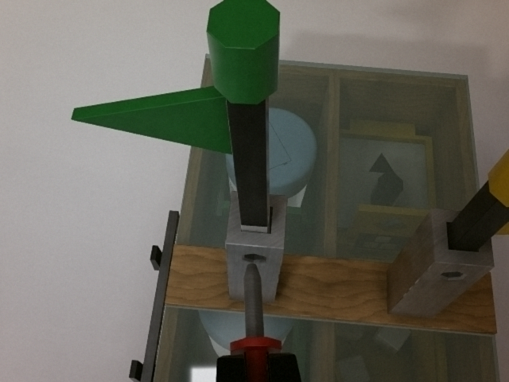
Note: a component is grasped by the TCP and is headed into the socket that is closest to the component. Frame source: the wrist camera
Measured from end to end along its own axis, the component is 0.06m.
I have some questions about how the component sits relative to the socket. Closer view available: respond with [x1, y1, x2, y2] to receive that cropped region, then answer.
[190, 200, 330, 340]
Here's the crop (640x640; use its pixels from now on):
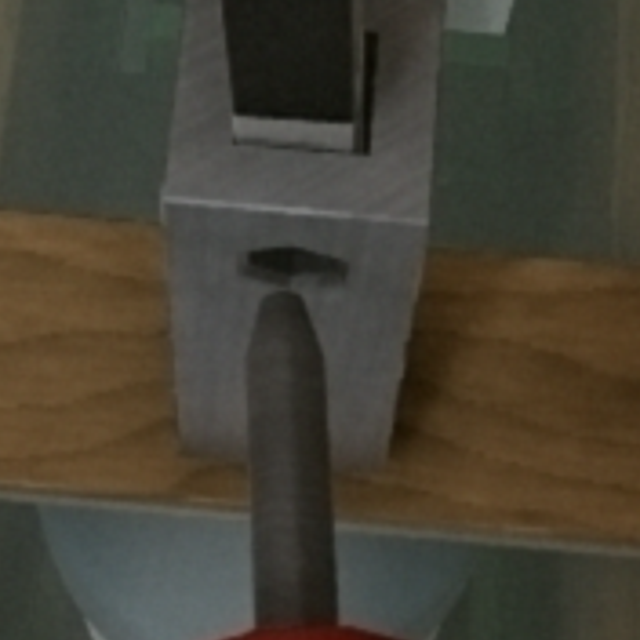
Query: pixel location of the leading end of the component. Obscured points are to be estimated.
[281, 298]
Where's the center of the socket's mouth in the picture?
[292, 267]
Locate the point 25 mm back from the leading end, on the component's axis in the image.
[297, 631]
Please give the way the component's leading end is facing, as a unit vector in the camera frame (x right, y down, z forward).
[-0.05, -0.86, 0.51]
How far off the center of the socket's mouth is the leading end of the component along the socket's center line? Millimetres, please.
4.7 mm
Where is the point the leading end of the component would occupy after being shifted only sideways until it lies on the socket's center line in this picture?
[286, 324]
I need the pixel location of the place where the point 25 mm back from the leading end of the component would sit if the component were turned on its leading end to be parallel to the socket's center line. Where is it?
[249, 636]
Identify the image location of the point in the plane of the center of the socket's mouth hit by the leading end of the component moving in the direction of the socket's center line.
[286, 239]
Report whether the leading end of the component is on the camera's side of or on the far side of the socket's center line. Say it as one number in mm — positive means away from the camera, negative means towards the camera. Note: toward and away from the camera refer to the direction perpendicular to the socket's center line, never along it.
-6.0
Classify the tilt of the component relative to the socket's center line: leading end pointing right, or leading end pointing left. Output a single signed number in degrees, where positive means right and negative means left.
-7
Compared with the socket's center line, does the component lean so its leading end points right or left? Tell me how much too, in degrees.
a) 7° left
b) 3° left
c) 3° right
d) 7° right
a
